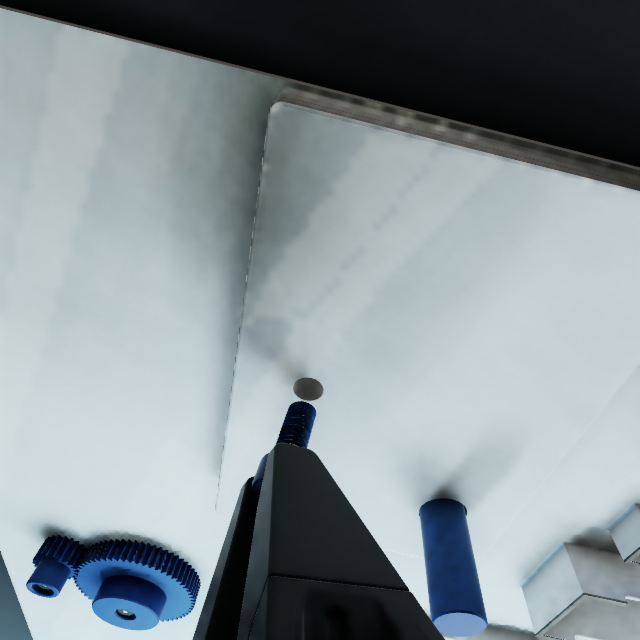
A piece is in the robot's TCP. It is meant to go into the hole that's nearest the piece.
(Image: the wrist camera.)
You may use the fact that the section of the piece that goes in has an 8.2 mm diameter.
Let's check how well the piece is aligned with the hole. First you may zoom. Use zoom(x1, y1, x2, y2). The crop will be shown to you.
zoom(240, 340, 350, 450)
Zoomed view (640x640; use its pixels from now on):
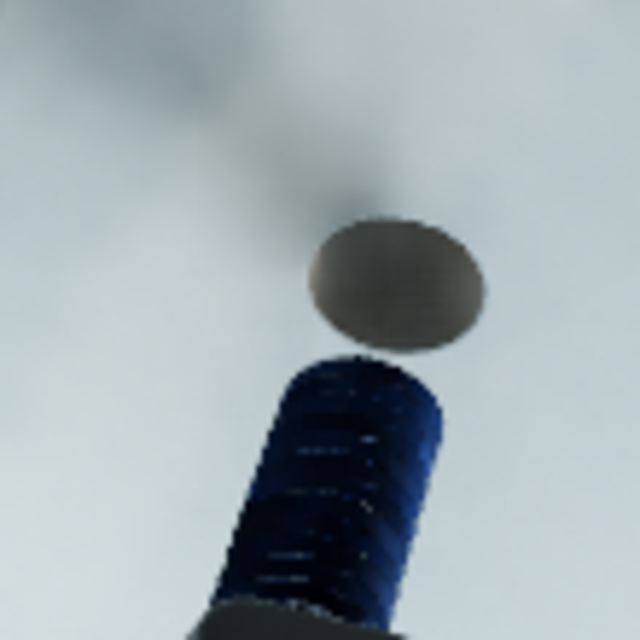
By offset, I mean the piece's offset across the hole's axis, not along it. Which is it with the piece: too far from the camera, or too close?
Too far from the camera, 2 mm.
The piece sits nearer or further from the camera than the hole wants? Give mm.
Further, 2 mm.
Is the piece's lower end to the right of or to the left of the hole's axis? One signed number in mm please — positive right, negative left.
-1
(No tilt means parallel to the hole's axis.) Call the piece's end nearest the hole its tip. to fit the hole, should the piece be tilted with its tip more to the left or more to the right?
left
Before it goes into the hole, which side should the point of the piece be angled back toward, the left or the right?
It should be angled back toward the left.
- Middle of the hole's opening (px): (396, 288)
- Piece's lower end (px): (363, 412)
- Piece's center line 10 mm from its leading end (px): (316, 563)
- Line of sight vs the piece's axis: 46°
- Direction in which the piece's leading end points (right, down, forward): [0.19, -0.52, 0.83]
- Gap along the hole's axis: 7 mm
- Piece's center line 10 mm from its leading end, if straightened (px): (336, 567)
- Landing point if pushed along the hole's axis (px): (380, 318)
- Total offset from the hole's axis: 2 mm
